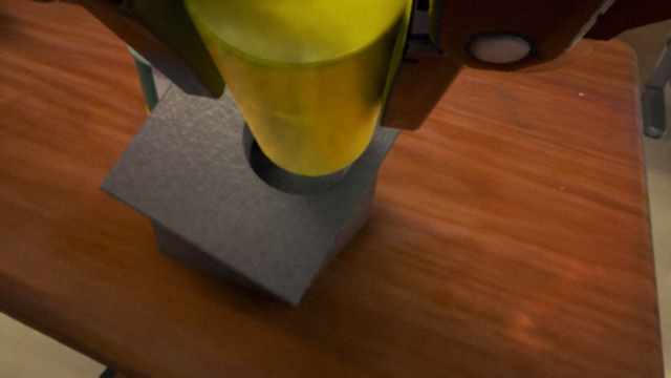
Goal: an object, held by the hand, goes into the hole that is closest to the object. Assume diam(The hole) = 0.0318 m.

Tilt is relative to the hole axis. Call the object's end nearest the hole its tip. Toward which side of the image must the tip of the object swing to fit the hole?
Left
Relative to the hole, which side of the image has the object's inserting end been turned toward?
Right
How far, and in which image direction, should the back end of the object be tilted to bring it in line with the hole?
5° to the right
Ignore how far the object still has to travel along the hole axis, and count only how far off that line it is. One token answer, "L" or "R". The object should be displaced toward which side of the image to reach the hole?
L
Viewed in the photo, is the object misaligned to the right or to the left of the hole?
Right
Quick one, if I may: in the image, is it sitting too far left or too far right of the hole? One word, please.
right
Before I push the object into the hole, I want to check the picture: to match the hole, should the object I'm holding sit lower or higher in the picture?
lower
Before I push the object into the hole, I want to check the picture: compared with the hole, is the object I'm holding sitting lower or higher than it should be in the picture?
higher
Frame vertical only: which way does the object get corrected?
Toward the bottom
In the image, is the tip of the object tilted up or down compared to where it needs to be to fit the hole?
down
